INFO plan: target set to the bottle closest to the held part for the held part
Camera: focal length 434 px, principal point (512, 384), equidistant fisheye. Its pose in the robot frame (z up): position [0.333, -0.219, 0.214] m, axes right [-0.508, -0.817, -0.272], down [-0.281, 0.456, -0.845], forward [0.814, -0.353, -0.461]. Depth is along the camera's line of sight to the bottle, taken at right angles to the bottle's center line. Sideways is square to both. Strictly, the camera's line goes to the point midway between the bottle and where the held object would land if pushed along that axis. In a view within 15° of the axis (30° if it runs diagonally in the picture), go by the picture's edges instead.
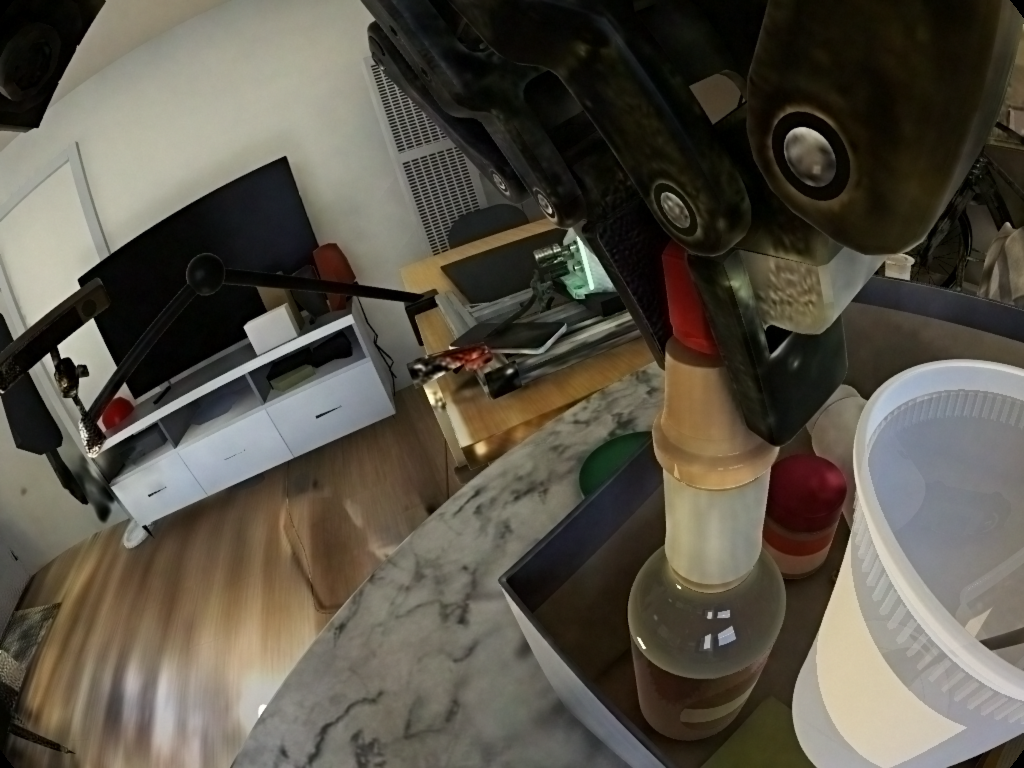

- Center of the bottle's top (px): (713, 342)
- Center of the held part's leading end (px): (736, 324)
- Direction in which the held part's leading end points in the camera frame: [0.25, 0.85, 0.46]
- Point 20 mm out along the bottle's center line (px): (701, 229)
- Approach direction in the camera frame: [0.27, 0.84, 0.46]
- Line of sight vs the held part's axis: 66 deg
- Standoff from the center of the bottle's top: 1.9 mm
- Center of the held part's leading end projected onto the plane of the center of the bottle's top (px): (737, 334)
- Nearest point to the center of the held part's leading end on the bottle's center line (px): (713, 332)
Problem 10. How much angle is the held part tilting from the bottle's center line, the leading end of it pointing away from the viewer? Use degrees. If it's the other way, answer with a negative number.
-1
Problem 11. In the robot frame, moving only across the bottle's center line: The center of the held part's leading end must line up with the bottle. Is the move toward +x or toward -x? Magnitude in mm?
2.1 mm +x
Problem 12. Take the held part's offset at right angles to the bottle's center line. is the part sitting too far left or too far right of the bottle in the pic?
too far right
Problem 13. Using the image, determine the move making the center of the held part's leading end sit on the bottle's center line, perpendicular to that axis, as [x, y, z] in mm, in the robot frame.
[2.1, 4.8, 0.0]
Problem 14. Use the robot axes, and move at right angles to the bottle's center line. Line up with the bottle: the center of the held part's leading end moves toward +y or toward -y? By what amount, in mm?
4.8 mm +y
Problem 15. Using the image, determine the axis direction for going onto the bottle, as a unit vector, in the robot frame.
[0.00, 0.00, -1.00]
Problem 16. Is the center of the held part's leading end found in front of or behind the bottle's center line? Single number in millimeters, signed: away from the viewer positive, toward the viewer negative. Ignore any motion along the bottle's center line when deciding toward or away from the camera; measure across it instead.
2.8
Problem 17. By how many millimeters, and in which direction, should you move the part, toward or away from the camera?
2.8 mm toward the camera
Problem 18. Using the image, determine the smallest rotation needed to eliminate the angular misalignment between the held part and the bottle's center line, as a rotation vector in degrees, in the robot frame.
[-1, 1, 0]
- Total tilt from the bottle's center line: 1 deg
